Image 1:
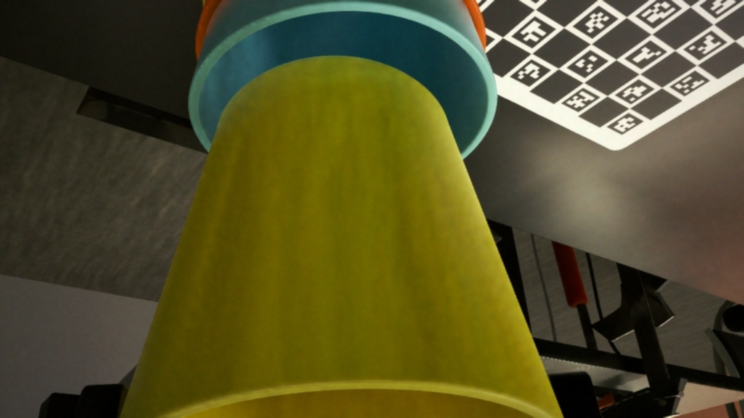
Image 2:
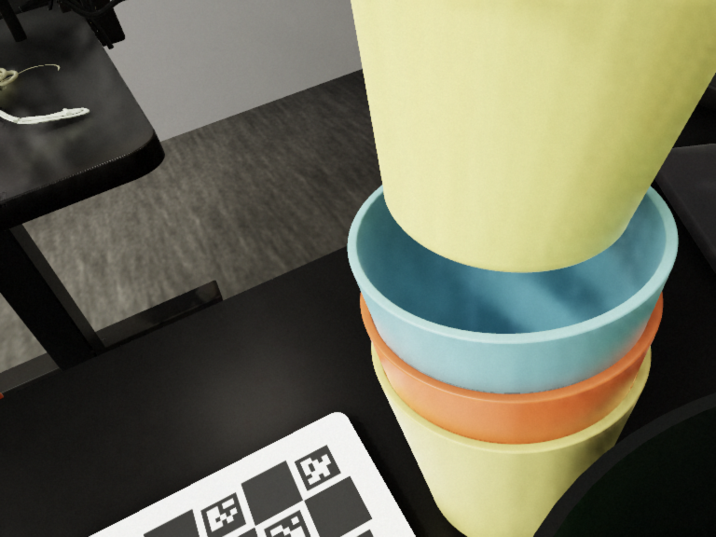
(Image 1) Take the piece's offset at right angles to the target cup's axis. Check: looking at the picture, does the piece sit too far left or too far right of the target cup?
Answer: Too far left

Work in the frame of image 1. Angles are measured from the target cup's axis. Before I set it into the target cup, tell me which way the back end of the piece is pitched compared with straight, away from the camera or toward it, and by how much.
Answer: Toward the camera by 8°

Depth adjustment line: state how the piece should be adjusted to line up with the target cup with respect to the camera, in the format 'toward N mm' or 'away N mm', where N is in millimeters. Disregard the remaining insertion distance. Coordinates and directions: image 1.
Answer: toward 0.7 mm
